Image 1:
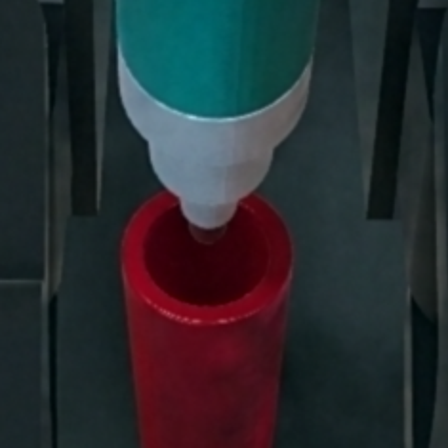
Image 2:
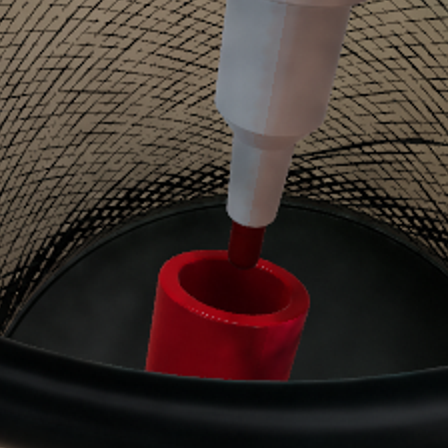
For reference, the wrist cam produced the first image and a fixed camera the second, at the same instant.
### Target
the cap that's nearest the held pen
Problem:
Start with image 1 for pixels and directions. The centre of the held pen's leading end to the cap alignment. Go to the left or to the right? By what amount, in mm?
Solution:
0.0 mm
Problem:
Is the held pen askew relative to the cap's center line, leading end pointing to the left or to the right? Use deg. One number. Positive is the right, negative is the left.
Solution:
-1
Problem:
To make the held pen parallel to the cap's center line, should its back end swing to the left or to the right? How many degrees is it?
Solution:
Left, 1°
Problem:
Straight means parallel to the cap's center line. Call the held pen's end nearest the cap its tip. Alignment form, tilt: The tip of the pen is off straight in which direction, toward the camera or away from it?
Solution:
The tip is off straight by 12° away from the camera.
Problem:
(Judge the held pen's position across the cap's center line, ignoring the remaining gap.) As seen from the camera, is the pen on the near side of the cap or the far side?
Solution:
far
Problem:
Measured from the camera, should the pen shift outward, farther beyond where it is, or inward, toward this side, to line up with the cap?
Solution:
Inward
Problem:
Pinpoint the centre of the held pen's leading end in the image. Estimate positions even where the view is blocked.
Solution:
(207, 230)
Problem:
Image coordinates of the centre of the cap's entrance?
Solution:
(207, 250)
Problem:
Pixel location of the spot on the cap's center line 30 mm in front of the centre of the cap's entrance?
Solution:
(208, 62)
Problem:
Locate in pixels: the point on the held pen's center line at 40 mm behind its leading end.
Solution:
(215, 50)
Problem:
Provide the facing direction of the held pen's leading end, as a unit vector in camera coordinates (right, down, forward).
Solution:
[0.00, 0.44, 0.90]
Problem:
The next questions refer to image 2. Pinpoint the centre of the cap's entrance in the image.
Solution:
(235, 284)
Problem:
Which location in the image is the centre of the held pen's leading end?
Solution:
(241, 265)
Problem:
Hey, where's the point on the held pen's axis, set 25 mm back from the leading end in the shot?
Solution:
(278, 61)
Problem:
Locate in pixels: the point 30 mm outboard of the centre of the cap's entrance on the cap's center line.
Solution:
(293, 16)
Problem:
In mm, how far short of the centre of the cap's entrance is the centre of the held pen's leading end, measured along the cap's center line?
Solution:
1.9 mm
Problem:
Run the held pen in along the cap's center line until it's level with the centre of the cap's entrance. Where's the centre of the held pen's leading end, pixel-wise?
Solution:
(238, 280)
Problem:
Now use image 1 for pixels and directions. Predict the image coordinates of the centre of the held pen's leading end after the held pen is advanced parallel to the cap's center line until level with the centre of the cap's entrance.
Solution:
(207, 241)
